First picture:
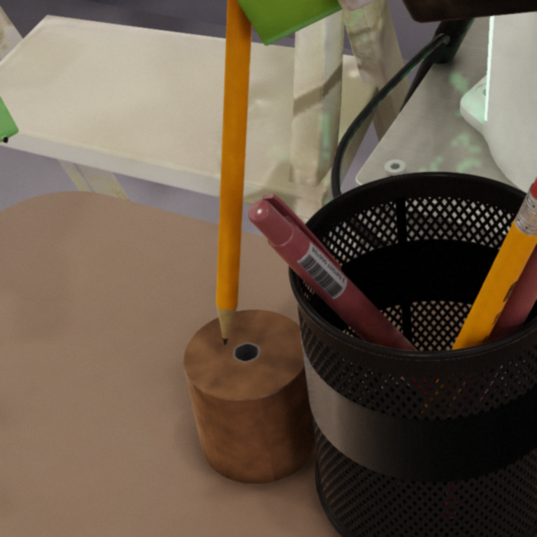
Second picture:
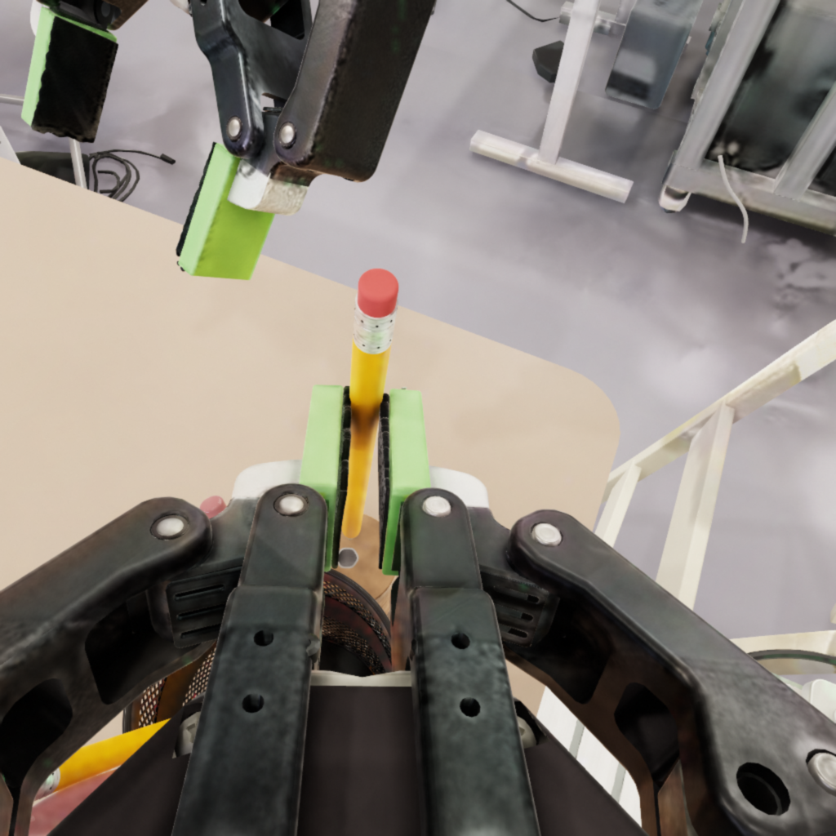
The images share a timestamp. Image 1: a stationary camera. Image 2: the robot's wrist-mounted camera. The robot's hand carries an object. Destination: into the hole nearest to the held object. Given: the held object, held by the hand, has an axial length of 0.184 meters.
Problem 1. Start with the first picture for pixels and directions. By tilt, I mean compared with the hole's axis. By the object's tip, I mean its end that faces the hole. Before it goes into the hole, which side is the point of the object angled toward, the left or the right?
It's angled toward the left.
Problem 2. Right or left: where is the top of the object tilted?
right
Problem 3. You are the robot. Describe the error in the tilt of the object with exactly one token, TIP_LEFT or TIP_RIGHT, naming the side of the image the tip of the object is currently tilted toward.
TIP_LEFT
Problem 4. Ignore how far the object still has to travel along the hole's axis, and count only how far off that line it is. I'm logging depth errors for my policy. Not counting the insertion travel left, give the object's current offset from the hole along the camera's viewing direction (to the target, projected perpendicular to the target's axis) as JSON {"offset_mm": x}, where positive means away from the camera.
{"offset_mm": 2.4}
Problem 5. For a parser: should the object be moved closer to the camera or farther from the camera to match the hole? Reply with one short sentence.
It should be moved closer to the camera.
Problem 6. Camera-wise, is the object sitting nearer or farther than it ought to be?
farther
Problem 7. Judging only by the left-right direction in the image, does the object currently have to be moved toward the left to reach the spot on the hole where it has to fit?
No
